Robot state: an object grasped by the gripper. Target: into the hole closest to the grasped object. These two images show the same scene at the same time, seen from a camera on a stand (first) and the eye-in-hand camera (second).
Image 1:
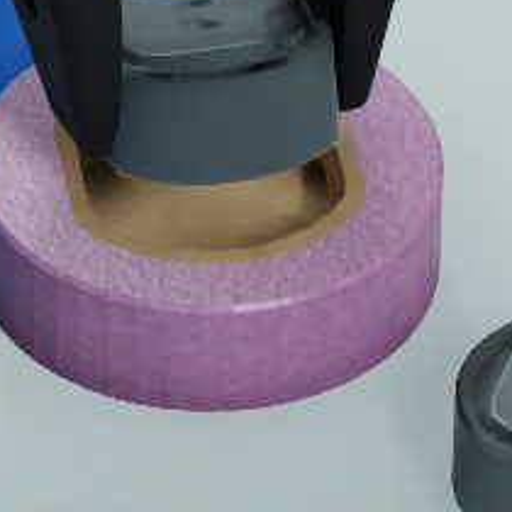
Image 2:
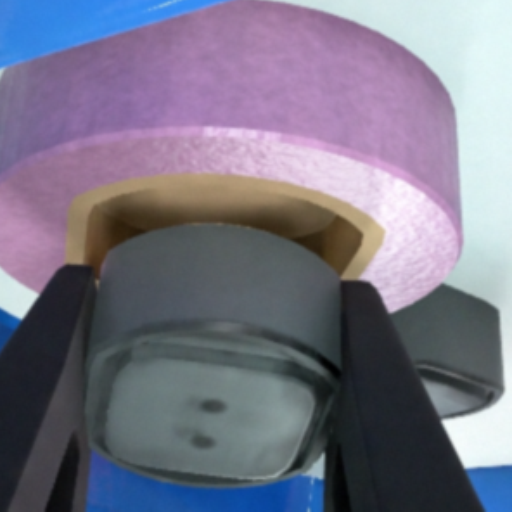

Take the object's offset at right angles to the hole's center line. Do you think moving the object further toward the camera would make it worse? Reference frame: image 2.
No
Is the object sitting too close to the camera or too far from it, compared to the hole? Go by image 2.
Too far
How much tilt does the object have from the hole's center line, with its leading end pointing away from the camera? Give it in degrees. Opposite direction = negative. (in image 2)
17
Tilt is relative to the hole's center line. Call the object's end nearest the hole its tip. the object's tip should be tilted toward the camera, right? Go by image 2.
yes
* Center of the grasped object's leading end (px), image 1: (217, 136)
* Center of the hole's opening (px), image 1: (208, 156)
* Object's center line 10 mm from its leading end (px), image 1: (208, 47)
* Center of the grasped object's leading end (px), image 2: (216, 308)
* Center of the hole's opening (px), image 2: (217, 254)
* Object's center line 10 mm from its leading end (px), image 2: (210, 390)
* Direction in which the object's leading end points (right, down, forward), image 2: [0.05, -0.72, 0.69]
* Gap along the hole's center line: 4.7 mm
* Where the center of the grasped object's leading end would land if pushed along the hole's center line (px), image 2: (218, 265)
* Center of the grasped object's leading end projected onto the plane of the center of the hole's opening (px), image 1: (216, 171)
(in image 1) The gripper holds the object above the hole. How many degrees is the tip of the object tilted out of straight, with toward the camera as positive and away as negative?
+16°
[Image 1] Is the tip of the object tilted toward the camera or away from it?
toward
